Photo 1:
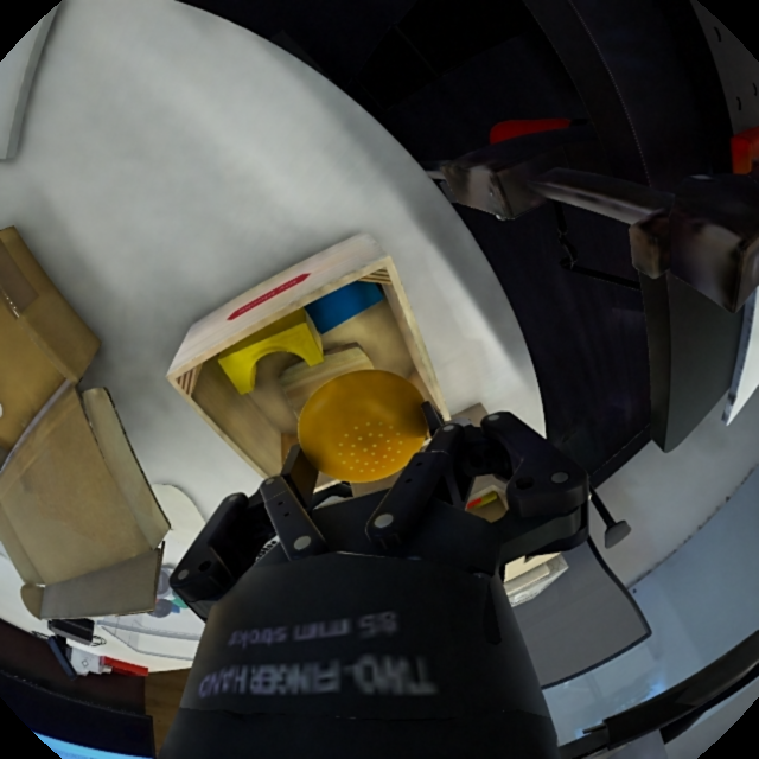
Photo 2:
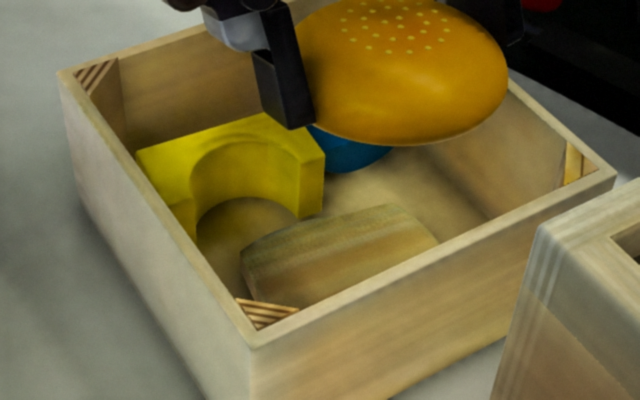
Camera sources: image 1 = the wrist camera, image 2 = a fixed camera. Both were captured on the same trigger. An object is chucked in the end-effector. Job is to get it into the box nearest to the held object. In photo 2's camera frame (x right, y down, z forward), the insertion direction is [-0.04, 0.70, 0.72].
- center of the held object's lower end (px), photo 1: (363, 424)
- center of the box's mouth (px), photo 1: (325, 409)
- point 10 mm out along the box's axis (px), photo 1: (327, 421)
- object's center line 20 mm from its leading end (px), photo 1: (370, 447)
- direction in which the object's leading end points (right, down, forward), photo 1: [-0.22, -0.47, 0.85]
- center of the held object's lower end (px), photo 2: (390, 82)
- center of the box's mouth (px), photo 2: (327, 120)
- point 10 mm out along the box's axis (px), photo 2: (329, 96)
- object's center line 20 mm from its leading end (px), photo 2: (394, 26)
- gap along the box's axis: 15 mm
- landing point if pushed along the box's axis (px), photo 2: (386, 119)
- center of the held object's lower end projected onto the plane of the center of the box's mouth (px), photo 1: (358, 407)
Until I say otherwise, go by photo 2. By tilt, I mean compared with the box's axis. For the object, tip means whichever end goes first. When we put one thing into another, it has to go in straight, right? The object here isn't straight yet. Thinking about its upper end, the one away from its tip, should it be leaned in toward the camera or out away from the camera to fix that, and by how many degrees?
In toward the camera, 6 degrees.
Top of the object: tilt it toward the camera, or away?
Toward
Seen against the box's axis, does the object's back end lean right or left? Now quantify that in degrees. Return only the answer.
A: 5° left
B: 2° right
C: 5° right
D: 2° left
D
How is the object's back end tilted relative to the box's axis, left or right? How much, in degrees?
left, 2°
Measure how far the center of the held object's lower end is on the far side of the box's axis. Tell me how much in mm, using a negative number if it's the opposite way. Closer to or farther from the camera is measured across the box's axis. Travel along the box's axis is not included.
3
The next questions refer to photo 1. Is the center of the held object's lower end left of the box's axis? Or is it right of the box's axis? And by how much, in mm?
right, 19 mm
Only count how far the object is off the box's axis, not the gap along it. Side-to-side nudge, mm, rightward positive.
-19 mm
